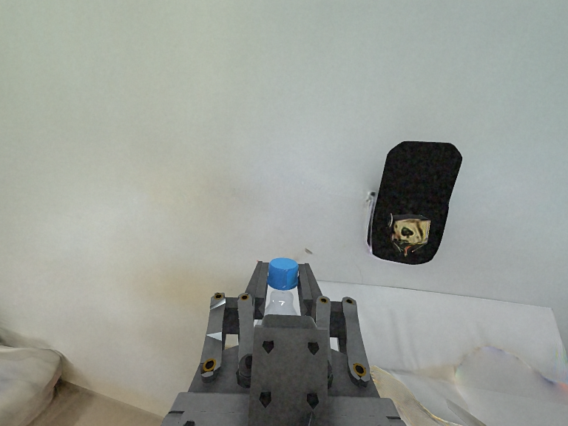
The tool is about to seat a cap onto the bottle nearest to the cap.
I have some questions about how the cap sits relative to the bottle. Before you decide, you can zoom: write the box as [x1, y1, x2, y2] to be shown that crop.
[240, 250, 340, 350]
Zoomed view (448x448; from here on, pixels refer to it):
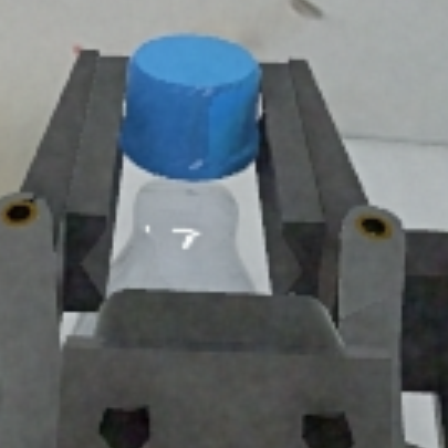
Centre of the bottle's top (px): [186, 207]
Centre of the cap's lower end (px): [189, 141]
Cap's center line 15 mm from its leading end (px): [193, 82]
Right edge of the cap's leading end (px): [258, 146]
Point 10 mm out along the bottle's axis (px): [189, 172]
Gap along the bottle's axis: 21 mm
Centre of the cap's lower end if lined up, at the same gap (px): [192, 134]
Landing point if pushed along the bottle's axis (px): [183, 215]

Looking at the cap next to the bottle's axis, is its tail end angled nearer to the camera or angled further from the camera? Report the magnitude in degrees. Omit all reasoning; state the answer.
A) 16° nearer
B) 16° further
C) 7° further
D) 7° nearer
C

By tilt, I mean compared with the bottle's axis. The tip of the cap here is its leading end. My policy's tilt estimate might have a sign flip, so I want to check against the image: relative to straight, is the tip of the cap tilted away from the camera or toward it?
The tip is tilted toward the camera.
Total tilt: 7°
